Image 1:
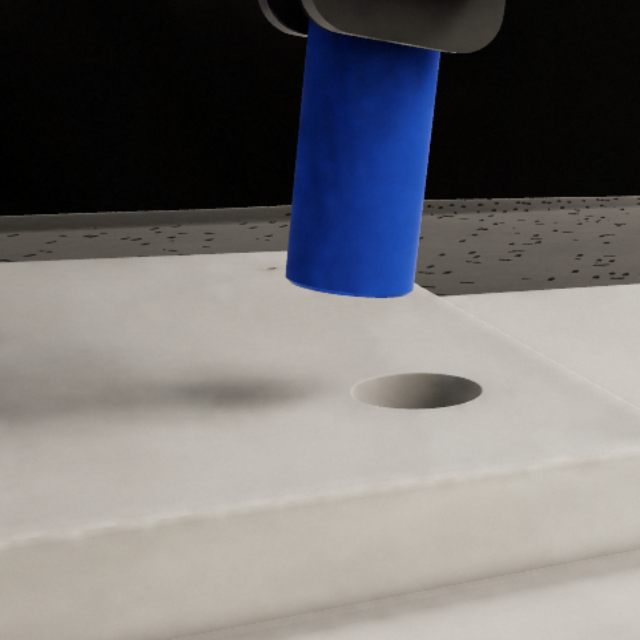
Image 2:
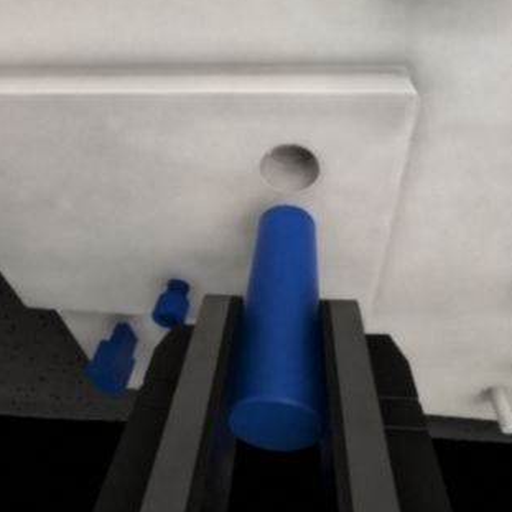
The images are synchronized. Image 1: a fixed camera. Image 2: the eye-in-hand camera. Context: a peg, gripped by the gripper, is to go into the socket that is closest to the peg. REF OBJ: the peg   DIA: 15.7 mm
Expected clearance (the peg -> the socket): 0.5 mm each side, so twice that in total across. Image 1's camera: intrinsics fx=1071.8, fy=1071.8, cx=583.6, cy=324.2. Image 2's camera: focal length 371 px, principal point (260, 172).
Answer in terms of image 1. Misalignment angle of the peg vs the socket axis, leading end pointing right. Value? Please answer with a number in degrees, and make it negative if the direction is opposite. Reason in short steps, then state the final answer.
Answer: Leading end at (349, 286)
20 mm back along its center line: (366, 125)
If it were straight, that would be at (347, 123)
The difference has a component of 19.1 px right
At about 8.41 px/mm, that's 19.1 / 8.41 = 2.3 mm
Its rear end leans asin(2.3 / 20) = 7° that way, so its leading end points left
=> -7
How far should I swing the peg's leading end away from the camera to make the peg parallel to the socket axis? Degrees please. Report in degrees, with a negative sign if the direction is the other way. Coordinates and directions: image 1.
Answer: 2
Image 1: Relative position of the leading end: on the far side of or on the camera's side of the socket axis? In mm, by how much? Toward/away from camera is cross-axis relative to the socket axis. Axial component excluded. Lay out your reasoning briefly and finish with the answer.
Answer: Image 1: leading end at (349, 286), socket at (417, 389)
Image 2: leading end at (286, 227), socket at (289, 169)
Let g be the gap along the axis, d the offset away from image 1's camera, and s the offset to the right in image 1
s ≈ -8.4 mm
In image 1 it looks 13.0 mm out along the axis: 0.96 g + 0.28 d + 0.01 s = 13.0
In image 2 it looks 0.3 mm across the axis (right is positive): -0.97 d + 0.24 s = 0.3
Solving: g = 14.3 mm, d = -2.4 mm
=> Camera's side, 2.4 mm
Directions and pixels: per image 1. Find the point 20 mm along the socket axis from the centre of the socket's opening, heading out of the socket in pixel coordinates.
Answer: (417, 238)
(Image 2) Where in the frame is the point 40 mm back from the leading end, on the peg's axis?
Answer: (278, 371)
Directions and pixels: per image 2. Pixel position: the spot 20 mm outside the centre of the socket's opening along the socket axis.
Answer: (286, 219)
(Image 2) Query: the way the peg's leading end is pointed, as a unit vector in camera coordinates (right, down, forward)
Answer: [0.10, -0.51, 0.86]
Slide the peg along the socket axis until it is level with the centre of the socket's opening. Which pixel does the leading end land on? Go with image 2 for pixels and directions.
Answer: (288, 193)
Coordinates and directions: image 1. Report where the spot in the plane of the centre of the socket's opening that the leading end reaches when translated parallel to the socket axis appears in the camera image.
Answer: (351, 395)
